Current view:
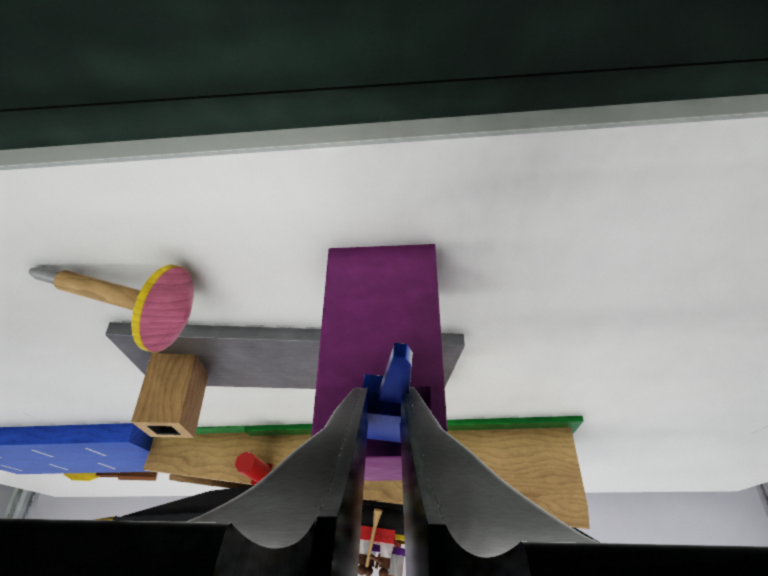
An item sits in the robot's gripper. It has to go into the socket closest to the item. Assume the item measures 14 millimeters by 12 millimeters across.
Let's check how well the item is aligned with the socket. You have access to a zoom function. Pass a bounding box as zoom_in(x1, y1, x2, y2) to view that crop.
zoom_in(270, 330, 450, 510)
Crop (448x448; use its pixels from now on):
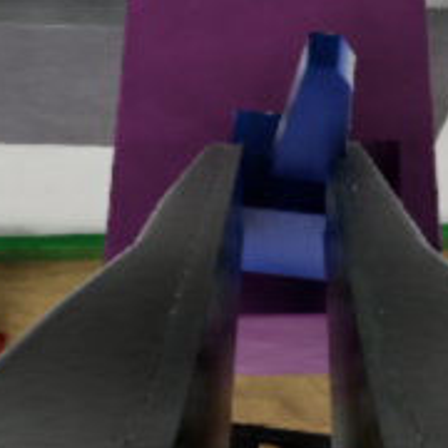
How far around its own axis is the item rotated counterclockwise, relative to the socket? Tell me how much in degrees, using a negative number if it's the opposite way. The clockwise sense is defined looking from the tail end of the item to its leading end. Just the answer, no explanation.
-6.5
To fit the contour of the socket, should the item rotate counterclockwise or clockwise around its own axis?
Counterclockwise
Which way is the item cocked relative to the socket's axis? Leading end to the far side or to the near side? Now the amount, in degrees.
Near side, 0.2°
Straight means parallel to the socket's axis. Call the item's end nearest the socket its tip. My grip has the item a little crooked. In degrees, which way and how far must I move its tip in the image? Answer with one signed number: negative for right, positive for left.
-3.6°
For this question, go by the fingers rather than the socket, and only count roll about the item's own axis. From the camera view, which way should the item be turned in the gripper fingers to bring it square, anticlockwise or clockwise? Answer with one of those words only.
anticlockwise
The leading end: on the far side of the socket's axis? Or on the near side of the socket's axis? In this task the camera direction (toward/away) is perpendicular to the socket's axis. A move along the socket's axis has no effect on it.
Near side
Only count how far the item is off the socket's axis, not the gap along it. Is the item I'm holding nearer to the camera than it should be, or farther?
It's nearer than it should be.
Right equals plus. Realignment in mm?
8.4 mm
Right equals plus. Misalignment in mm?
-8.4 mm
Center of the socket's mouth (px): (342, 190)
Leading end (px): (289, 232)
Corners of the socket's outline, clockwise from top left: (285, 142), (399, 140), (403, 240), (284, 241)
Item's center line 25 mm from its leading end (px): (286, 167)
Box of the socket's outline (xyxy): [284, 140, 403, 241]
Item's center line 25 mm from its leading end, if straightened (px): (274, 170)
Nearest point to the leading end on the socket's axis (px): (342, 188)
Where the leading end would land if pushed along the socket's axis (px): (289, 233)
